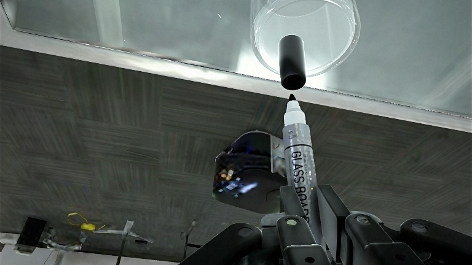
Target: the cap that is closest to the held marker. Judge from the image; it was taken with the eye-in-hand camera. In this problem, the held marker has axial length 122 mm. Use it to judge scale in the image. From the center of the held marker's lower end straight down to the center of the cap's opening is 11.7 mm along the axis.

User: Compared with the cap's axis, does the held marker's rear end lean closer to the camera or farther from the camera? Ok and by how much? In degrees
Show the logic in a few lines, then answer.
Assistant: Leading end at [291, 94]
50 mm back along its center line: [300, 170]
If it were straight, that would be at [296, 163]
The difference has a component of 8.9 px farther from the camera
At about 0.91 px/mm, that's 8.9 / 0.91 = 9.8 mm
Its rear end leans asin(9.8 / 50) = 11° that way, so its leading end points closer to the camera
=> farther, 11°
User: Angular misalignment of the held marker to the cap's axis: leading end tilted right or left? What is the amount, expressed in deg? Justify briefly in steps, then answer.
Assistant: Leading end at [291, 94]
50 mm back along its center line: [300, 170]
If it were straight, that would be at [296, 163]
The difference has a component of 3.9 px right
At about 1.88 px/mm, that's 3.9 / 1.88 = 2.1 mm
Its rear end leans asin(2.1 / 50) = 2° that way, so its leading end points left
=> left, 2°
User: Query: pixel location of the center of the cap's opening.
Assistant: [293, 82]
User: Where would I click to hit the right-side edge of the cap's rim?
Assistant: [304, 81]
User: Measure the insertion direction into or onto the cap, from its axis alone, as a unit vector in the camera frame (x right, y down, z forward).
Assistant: [0.05, -0.81, 0.58]
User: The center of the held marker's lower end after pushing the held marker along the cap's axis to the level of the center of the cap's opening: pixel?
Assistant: [290, 80]
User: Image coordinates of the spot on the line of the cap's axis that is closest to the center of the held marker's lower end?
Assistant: [294, 95]
